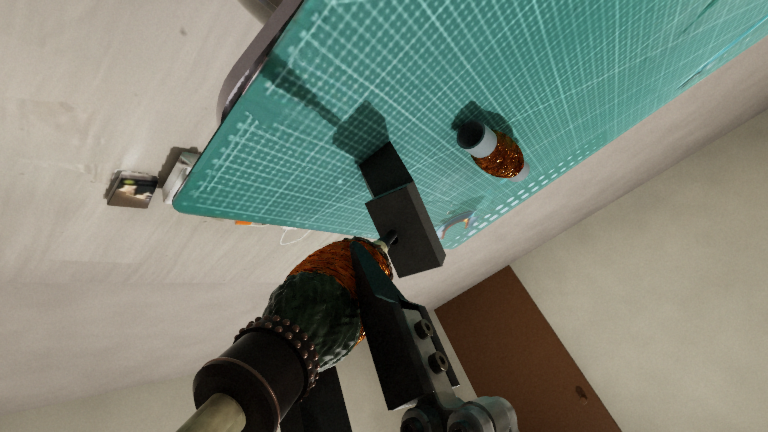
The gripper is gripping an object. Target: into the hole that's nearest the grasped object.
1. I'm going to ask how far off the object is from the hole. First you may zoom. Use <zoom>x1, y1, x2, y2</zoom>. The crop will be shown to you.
<zoom>350, 180, 450, 280</zoom>
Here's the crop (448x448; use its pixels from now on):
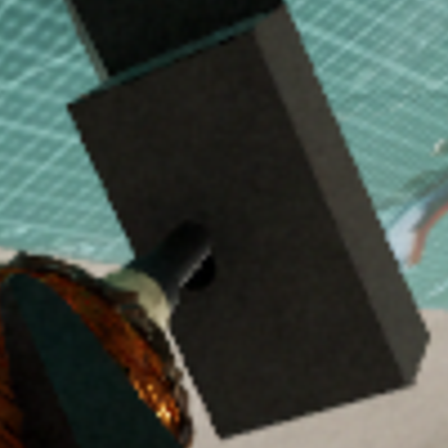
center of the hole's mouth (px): [192, 266]
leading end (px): [192, 239]
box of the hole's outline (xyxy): [169, 243, 216, 290]
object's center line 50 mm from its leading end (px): [81, 359]
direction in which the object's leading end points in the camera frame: [0.29, -0.23, 0.93]
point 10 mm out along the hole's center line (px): [172, 290]
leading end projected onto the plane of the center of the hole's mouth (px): [195, 236]
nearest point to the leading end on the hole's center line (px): [189, 270]
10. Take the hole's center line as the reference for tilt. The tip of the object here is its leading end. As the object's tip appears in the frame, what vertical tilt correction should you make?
Tip tilted up
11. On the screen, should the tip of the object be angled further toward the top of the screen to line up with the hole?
Yes
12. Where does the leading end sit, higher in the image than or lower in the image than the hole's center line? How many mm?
higher, 5.1 mm
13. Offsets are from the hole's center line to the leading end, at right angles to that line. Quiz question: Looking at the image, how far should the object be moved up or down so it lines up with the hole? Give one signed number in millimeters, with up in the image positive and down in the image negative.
-5.1 mm
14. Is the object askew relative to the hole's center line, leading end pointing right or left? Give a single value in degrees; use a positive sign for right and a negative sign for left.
-2
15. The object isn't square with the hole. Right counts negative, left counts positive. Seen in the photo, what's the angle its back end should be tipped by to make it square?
2°
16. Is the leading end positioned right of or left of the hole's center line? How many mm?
right, 0.5 mm
